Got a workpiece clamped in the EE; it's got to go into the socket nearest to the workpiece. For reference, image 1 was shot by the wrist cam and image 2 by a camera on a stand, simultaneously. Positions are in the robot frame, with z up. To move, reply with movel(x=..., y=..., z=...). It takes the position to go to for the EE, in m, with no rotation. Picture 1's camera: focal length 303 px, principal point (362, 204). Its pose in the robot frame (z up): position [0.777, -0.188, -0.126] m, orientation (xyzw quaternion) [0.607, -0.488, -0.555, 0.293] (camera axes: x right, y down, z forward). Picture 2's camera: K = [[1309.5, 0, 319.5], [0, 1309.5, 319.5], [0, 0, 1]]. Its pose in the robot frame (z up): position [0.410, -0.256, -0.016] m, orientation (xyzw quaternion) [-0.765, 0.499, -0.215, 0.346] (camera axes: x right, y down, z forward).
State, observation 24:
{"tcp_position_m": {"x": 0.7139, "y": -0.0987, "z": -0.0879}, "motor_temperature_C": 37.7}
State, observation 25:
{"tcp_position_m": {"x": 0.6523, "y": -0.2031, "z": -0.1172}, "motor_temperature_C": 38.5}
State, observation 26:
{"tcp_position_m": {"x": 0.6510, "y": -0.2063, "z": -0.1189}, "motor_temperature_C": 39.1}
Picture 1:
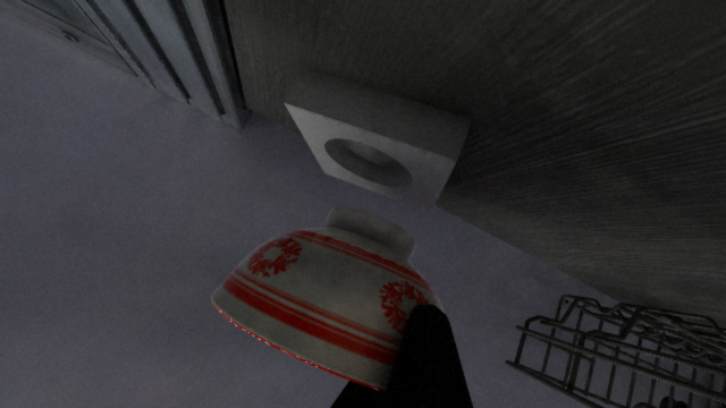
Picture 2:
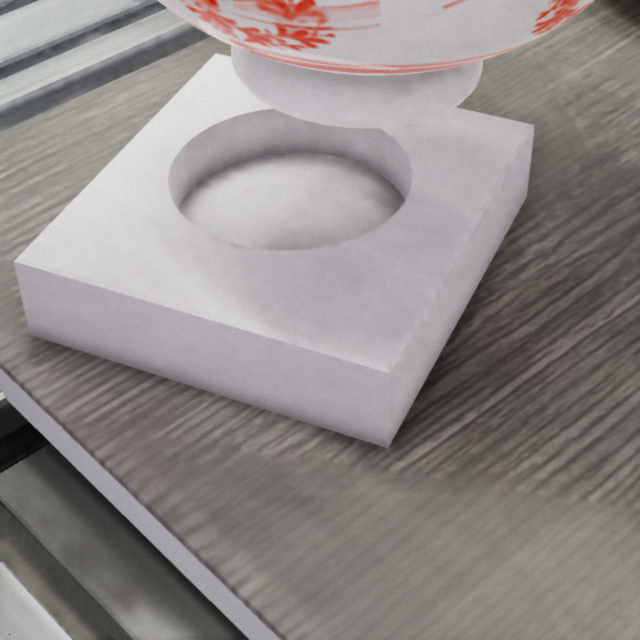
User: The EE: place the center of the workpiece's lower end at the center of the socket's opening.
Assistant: movel(x=0.6525, y=-0.1902, z=-0.1498)
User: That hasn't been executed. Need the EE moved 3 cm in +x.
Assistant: movel(x=0.6810, y=-0.2063, z=-0.1189)
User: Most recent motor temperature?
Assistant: 39.1 C
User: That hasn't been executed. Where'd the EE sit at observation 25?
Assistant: {"x": 0.6523, "y": -0.2031, "z": -0.1172}
